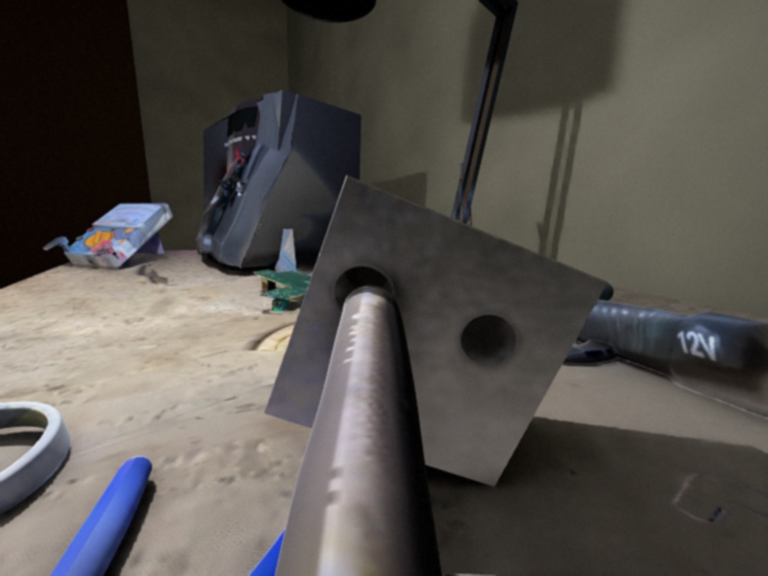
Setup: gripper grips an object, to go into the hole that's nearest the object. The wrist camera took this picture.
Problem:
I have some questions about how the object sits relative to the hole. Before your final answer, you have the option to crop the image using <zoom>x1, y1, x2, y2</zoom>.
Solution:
<zoom>170, 230, 420, 480</zoom>
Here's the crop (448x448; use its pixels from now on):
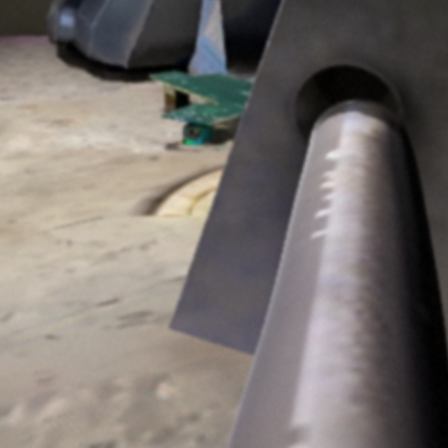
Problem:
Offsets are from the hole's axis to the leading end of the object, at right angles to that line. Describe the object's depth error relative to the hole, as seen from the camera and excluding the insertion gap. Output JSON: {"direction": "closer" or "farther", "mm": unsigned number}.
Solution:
{"direction": "farther", "mm": 5.1}
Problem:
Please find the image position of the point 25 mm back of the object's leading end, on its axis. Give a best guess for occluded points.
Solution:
[360, 207]
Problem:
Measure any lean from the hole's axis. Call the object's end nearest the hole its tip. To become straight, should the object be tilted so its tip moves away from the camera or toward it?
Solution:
It should be tilted so its tip moves away from the camera.
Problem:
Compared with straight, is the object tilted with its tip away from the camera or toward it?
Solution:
It's tilted with its tip toward the camera.
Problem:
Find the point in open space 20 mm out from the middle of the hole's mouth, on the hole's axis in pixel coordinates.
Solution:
[341, 148]
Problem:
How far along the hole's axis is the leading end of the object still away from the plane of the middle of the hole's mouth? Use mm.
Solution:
Hard to tell from nearly end-on: probably 0 to 10 mm. A side view would help.
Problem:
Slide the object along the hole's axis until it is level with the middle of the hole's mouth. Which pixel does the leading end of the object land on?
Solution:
[360, 142]
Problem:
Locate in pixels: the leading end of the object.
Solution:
[360, 144]
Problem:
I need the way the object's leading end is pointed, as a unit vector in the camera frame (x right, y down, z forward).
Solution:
[-0.03, -0.29, 0.96]
